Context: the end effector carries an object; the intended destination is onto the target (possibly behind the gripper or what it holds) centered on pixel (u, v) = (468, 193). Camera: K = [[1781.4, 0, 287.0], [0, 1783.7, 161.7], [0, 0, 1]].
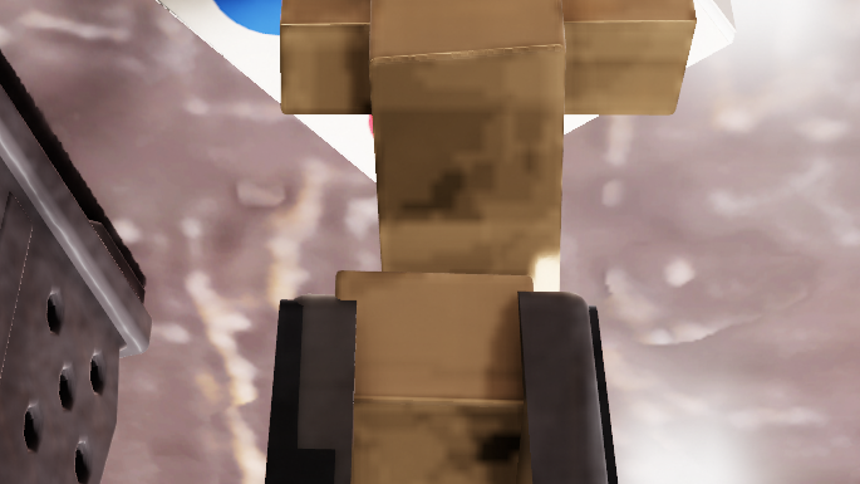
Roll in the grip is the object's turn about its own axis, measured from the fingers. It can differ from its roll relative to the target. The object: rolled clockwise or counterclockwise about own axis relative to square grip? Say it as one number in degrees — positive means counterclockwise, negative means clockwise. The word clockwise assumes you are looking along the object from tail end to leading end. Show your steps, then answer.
Across its leading end, its midline runs from x=343, y=339 to x=531, y=335
Square in the fingers, that would run from x=342, y=336 to x=531, y=339
So it's rolled about 3° counterclockwise
Answer: 3
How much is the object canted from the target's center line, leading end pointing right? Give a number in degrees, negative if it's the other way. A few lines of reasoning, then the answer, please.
Leading end at x=436, y=337
10 mm back along its center line: x=438, y=424
If it were straight, that would be at x=437, y=424
The difference has a component of 1.0 px right
At about 11.21 px/mm, that's 1.0 / 11.21 = 0.1 mm
Its tail end leans asin(0.1 / 10) = 1° that way, so its leading end points left
Answer: -1
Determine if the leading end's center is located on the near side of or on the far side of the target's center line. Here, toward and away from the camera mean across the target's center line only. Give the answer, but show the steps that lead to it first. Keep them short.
Leading end at x=436, y=337, target at x=468, y=193
Gap along the axis ≈ 13.6 mm
Pushed straight on, it lands at x=436, y=231
Its miss has a component of 37.7 px to the far side
Scale that way ≈ 7.09 px/mm
Offset = 37.7 / 7.09 = 5.3 mm
Answer: Far side
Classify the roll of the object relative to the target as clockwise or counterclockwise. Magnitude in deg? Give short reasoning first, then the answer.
Across its leading end, its midline runs from x=343, y=339 to x=531, y=335
Matched to the target, that would run from x=343, y=339 to x=531, y=335
So it's rolled about 0°
Answer: 0°
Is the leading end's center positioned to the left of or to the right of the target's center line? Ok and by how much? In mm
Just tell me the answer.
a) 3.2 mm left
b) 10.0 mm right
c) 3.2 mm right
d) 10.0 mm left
a
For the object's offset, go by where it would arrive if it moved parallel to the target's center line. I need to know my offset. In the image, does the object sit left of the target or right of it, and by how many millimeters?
Left of it, 3.2 mm
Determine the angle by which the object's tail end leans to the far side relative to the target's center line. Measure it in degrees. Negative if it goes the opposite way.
0
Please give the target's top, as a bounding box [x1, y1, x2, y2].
[368, 48, 566, 316]
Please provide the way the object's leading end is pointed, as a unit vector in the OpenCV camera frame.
[0.04, -0.71, 0.71]
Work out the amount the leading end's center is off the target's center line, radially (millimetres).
6.2 mm
